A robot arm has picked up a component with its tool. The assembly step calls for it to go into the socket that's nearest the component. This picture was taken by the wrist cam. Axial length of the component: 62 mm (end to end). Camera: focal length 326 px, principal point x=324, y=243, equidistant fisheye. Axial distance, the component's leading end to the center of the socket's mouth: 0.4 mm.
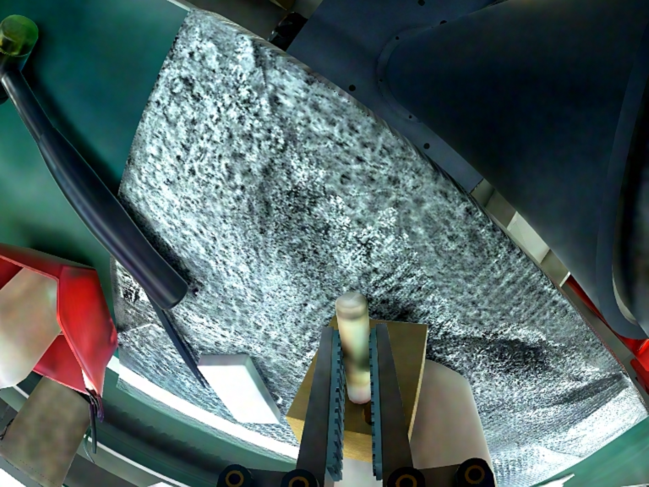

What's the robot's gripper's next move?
Tilt the component's rear end 4° closer to the camera, pivoting on its leading end. Shift the component 7.0 mm right and 11.5 mm closer to the camera. Then push it straight in.
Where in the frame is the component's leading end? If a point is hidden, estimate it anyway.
x=360, y=395
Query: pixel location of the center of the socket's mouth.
x=377, y=413
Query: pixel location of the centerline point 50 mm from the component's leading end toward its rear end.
x=353, y=322
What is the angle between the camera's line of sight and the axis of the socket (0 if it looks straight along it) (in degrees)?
29°
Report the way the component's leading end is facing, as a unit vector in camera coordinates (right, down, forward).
[0.13, 0.89, 0.44]
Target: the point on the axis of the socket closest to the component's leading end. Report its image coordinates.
x=376, y=412
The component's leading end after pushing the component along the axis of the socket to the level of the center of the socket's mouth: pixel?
x=360, y=395
